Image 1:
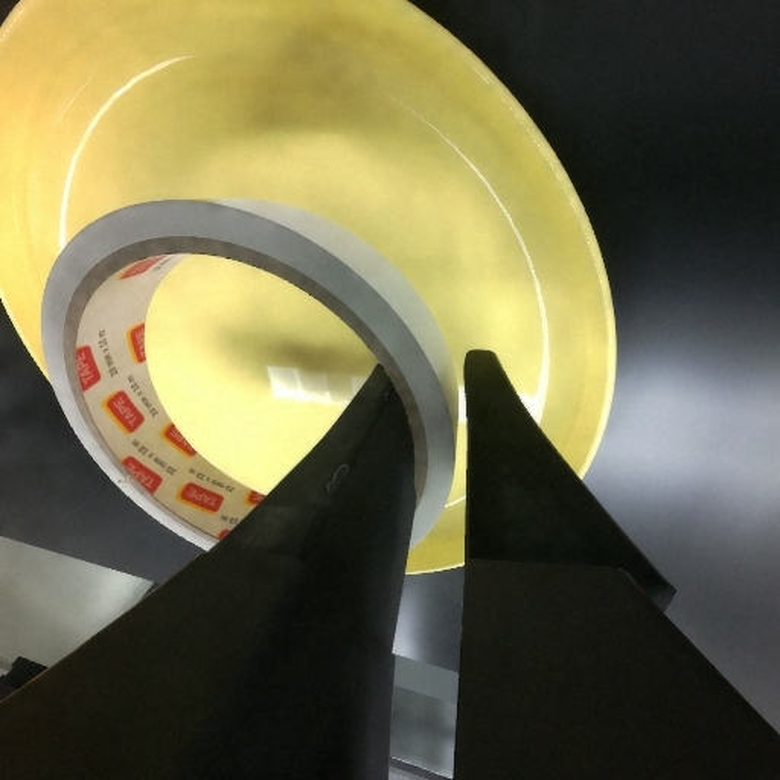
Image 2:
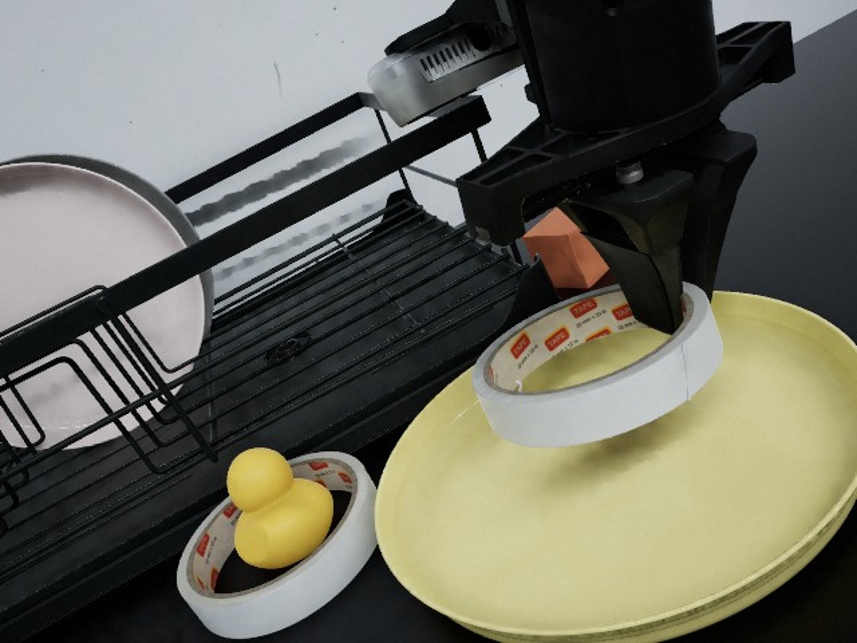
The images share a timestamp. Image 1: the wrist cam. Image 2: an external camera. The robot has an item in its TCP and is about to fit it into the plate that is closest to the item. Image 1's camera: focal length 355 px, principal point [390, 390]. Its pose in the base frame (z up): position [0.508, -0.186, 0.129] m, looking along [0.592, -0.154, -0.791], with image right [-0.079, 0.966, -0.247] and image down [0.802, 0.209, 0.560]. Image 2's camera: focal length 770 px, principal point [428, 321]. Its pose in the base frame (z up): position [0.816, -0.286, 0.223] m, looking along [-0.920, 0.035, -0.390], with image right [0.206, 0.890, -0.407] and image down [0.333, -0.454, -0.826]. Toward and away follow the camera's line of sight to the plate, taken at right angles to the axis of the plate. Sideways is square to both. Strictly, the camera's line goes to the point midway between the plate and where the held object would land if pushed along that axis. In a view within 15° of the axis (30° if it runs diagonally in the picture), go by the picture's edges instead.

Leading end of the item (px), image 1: [279, 402]
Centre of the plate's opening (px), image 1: [268, 402]
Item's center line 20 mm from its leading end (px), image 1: [235, 450]
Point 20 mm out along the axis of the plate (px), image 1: [228, 447]
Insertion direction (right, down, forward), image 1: [0.25, -0.56, 0.79]
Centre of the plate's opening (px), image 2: [597, 424]
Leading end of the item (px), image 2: [601, 378]
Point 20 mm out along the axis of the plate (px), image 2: [579, 381]
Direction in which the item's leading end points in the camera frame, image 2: [0.40, 0.87, 0.29]
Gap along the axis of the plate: 10 mm
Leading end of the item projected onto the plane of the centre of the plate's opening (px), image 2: [610, 399]
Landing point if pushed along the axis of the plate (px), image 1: [297, 381]
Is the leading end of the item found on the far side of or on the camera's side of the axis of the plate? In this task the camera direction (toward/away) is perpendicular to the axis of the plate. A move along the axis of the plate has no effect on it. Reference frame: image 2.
Far side
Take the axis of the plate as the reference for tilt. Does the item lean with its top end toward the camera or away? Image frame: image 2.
away
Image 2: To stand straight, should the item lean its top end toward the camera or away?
toward
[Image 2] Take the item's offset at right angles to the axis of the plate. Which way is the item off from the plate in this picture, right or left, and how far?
Right, 8 mm
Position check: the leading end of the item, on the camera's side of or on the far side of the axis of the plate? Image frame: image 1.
Camera's side
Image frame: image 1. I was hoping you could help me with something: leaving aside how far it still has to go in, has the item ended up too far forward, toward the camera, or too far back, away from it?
forward
